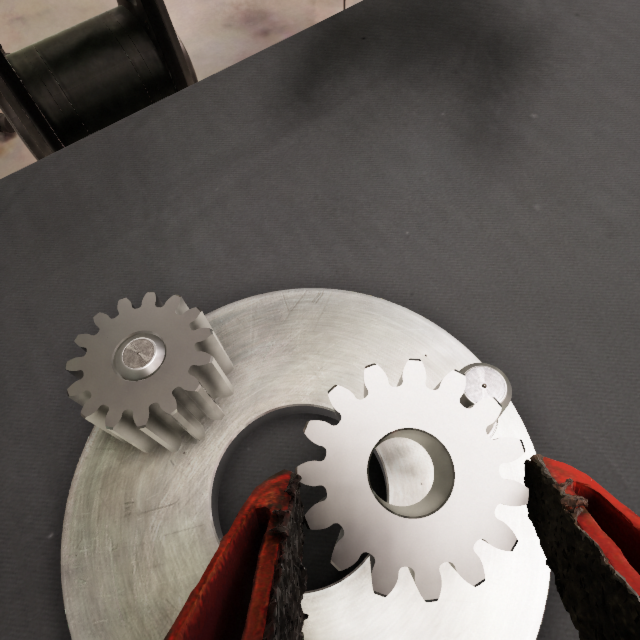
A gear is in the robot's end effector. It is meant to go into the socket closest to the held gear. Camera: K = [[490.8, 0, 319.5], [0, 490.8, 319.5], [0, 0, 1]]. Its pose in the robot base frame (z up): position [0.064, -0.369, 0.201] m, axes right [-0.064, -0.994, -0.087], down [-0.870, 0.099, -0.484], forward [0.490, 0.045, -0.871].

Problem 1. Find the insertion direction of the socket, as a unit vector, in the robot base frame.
[0.00, 0.00, -1.00]
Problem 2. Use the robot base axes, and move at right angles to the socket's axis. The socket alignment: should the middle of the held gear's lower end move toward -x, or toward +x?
+x
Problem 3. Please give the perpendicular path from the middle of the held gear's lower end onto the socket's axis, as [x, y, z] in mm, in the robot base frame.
[2.7, 27.2, 0.0]
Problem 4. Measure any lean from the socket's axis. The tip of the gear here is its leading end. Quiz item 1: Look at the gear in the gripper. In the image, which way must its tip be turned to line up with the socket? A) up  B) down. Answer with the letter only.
B
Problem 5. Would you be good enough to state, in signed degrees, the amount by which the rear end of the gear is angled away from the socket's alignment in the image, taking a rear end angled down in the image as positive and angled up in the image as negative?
+12°
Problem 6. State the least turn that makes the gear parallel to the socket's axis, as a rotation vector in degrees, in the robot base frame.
[1, 12, 0]
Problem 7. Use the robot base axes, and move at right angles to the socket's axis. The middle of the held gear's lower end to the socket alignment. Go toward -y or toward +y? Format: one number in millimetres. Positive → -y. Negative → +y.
-27.2
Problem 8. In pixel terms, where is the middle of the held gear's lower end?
(400, 471)
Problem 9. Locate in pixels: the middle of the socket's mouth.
(298, 490)
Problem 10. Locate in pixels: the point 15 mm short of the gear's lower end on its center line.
(405, 471)
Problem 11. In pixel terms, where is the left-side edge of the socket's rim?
(210, 491)
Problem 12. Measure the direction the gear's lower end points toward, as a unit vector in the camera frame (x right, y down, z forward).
[0.08, 0.29, 0.95]
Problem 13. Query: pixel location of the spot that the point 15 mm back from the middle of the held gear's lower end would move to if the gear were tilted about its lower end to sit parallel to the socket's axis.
(404, 455)
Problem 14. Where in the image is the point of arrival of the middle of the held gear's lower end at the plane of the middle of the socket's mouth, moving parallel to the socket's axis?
(395, 492)
